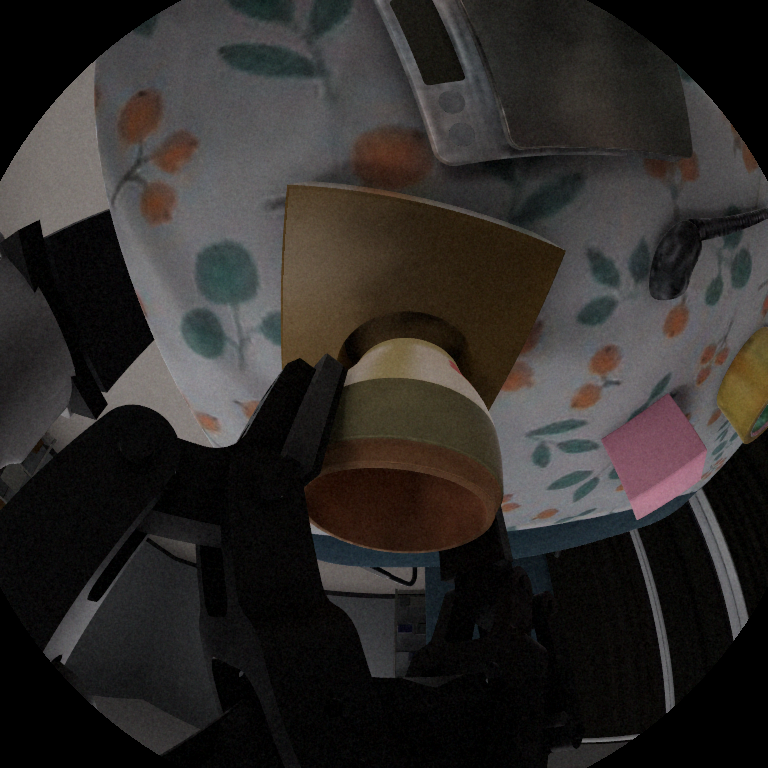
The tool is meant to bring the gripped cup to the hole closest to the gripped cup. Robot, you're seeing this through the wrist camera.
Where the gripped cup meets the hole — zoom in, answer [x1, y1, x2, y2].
[250, 220, 600, 570]
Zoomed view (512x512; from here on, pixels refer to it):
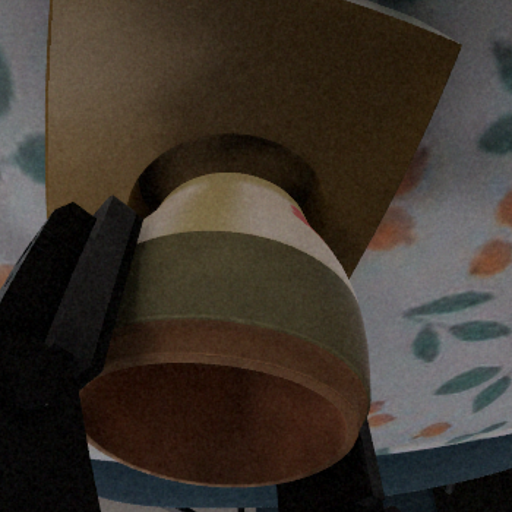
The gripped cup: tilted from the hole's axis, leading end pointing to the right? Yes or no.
Yes
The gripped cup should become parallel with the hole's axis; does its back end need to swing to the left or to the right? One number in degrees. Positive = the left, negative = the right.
-5.1
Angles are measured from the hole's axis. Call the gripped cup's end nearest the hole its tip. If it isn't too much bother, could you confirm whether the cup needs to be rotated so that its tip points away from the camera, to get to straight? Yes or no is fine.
No
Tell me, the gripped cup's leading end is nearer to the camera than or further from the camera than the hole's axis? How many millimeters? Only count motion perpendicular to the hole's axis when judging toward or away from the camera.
Nearer, 1.3 mm
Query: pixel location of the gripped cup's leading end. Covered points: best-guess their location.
[230, 238]
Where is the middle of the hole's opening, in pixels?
[228, 225]
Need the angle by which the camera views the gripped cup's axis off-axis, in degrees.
38.6 deg
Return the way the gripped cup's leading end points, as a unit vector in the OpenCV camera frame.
[0.12, -0.62, 0.77]
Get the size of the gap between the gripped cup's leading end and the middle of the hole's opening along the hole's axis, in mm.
7.0 mm
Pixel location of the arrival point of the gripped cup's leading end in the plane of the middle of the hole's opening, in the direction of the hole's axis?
[229, 222]
